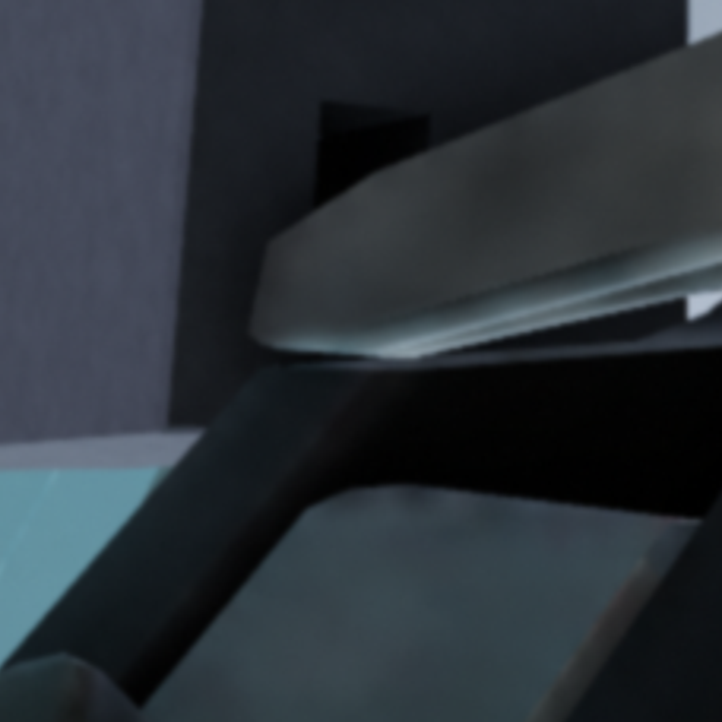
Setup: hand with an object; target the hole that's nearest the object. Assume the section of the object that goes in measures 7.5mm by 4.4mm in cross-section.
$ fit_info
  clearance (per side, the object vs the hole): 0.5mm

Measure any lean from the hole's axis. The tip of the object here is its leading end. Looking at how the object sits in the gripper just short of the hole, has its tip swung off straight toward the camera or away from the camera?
Its tip has swung 5° toward the camera.
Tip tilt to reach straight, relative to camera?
5° away from the camera.
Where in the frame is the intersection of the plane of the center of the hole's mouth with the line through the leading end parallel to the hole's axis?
(260, 303)
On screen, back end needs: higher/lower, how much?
Lower, 5°
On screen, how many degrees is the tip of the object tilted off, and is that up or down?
5°, down
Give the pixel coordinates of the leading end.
(283, 299)
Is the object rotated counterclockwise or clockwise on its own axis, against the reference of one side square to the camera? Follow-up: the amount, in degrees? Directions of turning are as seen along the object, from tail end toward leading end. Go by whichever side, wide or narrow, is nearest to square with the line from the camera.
30° clockwise
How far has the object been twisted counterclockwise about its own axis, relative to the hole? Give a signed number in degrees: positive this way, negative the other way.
-14
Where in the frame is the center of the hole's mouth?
(370, 211)
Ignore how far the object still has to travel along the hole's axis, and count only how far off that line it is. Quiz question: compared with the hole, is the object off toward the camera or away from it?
Toward it
